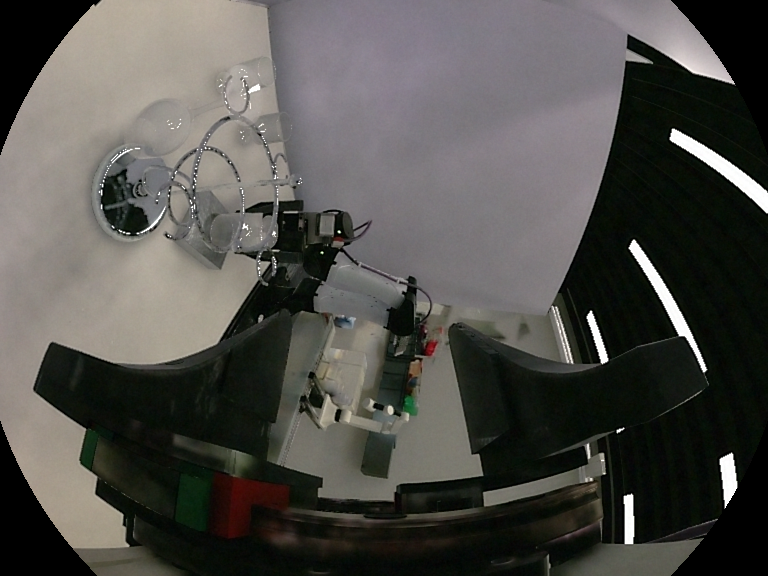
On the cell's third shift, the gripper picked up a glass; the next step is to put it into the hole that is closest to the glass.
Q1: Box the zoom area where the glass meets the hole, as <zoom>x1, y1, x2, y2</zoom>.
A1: <zoom>170, 190, 290, 310</zoom>
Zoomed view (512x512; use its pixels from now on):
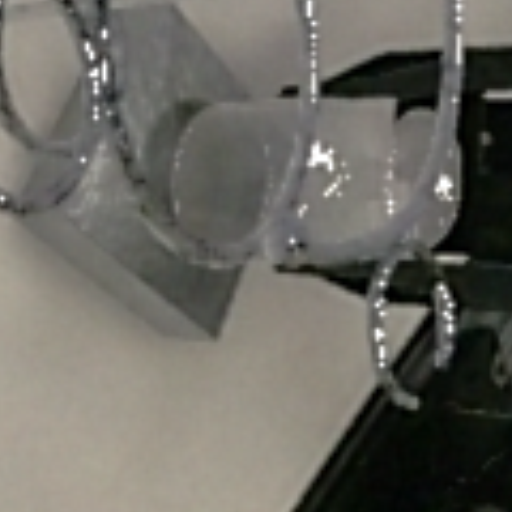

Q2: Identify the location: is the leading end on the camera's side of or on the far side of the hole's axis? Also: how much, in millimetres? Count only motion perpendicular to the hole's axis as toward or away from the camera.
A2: Unclear from this view: probably between 2.0 mm to the camera's side and 11.0 mm to the far side. I'd look again from closer, or from another side.

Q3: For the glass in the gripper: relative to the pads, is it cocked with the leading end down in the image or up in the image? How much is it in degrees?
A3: 0°

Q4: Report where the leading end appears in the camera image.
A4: x=223, y=179

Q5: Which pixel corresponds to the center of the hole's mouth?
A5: x=192, y=178

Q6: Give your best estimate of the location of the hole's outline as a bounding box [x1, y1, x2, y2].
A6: [137, 97, 242, 259]

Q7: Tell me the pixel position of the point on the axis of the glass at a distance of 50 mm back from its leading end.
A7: x=306, y=179

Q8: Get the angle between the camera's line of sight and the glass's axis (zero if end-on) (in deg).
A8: 47°

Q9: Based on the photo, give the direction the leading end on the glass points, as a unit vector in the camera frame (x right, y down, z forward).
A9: [-0.98, -0.09, 0.16]

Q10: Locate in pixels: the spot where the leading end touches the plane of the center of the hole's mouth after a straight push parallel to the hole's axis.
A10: x=197, y=179

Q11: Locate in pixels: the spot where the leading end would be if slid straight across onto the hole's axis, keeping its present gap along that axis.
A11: x=218, y=177
